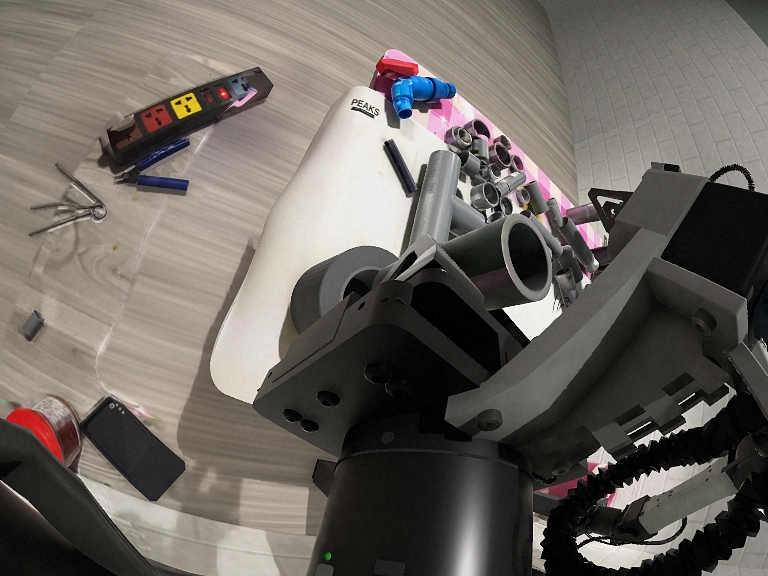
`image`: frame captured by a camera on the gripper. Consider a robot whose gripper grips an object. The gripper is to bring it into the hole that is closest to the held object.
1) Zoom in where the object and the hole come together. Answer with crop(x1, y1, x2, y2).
crop(290, 170, 620, 500)
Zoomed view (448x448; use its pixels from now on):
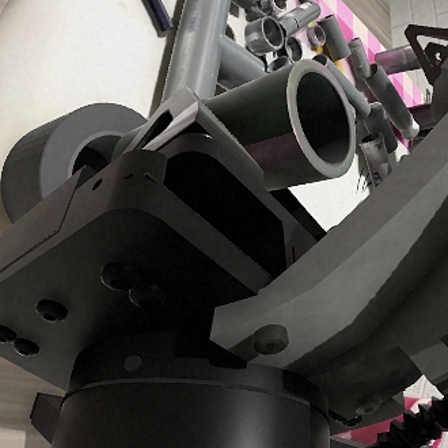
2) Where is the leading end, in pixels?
(149, 171)
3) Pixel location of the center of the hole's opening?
(113, 180)
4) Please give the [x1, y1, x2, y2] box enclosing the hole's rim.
[71, 134, 151, 226]
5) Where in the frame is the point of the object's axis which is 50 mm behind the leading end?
(232, 145)
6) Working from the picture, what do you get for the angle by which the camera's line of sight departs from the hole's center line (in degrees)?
31.4 degrees
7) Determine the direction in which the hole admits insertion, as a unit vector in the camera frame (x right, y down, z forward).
[-0.54, 0.11, 0.83]
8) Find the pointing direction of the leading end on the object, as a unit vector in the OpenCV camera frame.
[-0.53, 0.19, 0.83]
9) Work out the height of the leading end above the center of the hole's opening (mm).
25.5 mm
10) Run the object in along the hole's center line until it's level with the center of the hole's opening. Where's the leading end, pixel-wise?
(118, 175)
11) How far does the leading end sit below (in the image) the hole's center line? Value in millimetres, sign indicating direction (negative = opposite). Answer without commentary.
-2.0
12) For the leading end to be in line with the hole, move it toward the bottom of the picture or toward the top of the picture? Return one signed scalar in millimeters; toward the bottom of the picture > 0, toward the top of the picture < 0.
+2.0
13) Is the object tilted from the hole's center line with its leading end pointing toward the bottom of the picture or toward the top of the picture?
Down
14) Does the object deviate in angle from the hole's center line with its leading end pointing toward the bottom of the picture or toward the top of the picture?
Down
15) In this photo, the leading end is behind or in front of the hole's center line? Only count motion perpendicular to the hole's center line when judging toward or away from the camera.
Behind
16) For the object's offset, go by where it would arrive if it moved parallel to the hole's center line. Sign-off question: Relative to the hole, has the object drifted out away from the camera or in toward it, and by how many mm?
Out away from the camera, 2.8 mm
